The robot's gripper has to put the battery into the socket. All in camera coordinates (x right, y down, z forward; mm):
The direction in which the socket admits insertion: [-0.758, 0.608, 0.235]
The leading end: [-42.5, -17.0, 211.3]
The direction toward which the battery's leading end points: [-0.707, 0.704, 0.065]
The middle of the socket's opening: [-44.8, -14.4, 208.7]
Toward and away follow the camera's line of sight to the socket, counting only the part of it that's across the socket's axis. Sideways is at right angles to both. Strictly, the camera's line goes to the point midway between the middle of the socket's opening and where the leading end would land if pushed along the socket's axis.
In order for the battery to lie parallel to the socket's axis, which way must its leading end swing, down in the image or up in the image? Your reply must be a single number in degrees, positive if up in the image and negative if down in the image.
4
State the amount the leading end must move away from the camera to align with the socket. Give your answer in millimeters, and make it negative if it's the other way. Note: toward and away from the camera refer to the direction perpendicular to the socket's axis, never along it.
-3.4
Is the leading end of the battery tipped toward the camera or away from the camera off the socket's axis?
Toward
